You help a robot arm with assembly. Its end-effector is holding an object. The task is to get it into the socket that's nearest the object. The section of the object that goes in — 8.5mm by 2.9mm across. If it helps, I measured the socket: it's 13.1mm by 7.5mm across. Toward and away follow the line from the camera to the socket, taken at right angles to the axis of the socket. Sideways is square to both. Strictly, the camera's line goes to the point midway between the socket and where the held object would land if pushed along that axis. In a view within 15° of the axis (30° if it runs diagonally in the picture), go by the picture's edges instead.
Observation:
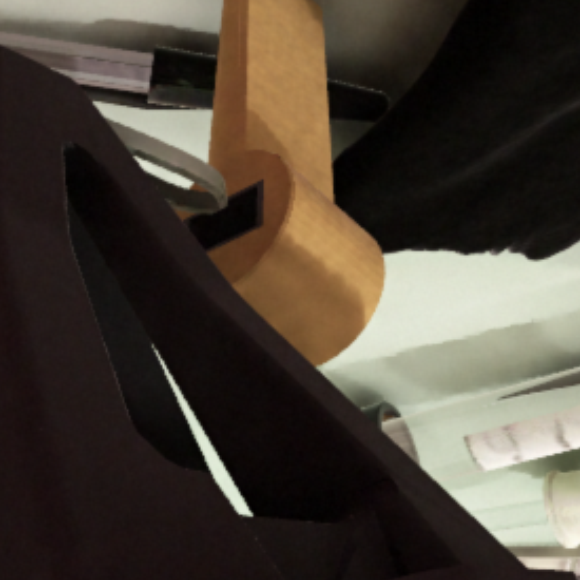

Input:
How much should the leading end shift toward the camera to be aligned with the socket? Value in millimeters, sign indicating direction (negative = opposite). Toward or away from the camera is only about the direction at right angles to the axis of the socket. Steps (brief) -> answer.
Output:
Leading end at [218, 201], socket at [221, 222]
Gap along the axis ≈ 4.5 mm
Pushed straight in, it lands at [238, 217]
Its miss has a component of 10.2 px toward the camera
Scale that way ≈ 4.03 px/mm
Offset = 10.2 / 4.03 = 2.5 mm
Answer: -2.5

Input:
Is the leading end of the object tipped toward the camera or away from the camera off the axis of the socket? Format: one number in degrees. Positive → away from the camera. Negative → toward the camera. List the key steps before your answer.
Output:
If it were straight, the object would be seen about 55° from end-on
It's seen about 46° from end-on
Its back end leans 55 - 46 = 9° toward the camera, so its leading end points away from the camera
Answer: 9

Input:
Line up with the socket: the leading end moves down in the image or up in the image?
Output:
Down

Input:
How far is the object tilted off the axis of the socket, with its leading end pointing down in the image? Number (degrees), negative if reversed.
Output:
-9

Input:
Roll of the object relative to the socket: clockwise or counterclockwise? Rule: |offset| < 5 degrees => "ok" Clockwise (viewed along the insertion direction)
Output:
ok
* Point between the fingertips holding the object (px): [12, 94]
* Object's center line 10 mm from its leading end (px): [170, 177]
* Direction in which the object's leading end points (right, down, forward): [0.69, 0.31, 0.66]
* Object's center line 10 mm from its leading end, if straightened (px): [171, 163]
